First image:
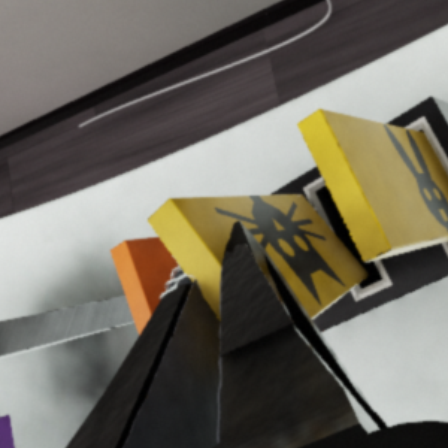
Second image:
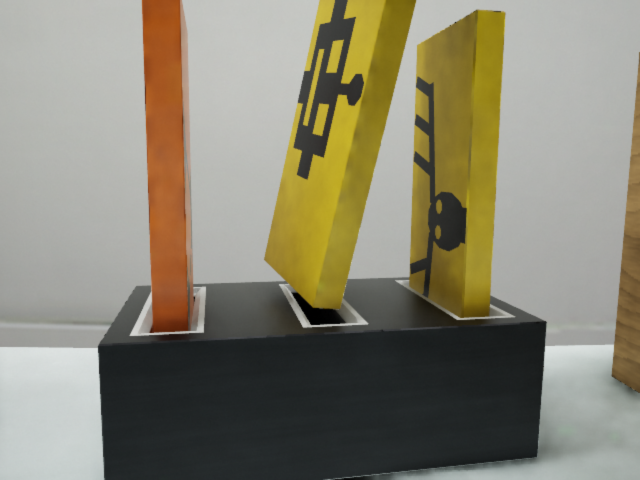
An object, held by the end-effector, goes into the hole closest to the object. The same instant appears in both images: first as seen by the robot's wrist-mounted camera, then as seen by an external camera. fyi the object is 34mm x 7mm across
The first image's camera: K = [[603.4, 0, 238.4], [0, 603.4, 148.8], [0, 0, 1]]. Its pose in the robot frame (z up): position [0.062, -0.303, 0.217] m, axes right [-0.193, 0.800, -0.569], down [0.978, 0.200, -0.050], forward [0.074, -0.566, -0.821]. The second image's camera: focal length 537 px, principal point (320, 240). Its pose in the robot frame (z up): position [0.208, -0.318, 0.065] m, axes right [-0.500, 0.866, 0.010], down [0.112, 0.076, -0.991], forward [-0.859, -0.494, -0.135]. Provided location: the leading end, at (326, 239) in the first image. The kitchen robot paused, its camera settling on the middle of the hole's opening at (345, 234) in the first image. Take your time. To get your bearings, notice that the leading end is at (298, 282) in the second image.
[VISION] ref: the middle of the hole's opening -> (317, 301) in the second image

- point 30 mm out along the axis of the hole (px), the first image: (301, 240)
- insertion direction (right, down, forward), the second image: [-0.01, 0.99, 0.14]
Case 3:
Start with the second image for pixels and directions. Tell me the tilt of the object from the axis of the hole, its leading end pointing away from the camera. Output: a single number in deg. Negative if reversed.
4
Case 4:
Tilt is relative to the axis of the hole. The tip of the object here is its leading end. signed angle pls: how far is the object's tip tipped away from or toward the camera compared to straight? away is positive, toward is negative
+4°
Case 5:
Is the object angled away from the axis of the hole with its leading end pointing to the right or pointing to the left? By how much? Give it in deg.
12° left
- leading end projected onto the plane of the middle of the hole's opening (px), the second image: (297, 301)
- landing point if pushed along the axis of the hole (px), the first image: (333, 238)
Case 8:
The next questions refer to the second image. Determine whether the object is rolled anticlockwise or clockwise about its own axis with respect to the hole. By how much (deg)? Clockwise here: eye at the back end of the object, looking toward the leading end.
13° anticlockwise
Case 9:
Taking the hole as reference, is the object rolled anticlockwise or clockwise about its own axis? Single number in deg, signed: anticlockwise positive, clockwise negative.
13
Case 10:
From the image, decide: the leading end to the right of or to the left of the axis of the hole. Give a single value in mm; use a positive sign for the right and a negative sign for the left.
-4.8
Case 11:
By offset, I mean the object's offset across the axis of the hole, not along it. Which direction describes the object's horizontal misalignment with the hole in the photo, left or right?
Left
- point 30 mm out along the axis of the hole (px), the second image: (318, 178)
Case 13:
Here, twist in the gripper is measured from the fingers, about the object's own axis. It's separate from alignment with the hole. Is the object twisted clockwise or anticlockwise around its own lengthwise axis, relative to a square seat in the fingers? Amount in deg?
13° anticlockwise
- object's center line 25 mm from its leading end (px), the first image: (306, 246)
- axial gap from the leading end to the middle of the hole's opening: 4.7 mm
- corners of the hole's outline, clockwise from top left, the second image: (285, 285), (322, 284), (358, 322), (310, 324)
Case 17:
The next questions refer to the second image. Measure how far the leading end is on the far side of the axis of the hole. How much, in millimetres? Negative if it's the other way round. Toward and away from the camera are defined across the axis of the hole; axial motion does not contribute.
-0.3
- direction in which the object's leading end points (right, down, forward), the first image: [0.37, 0.06, 0.93]
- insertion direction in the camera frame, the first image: [0.57, 0.05, 0.82]
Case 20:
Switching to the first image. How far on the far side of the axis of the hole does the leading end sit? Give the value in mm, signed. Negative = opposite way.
4.7
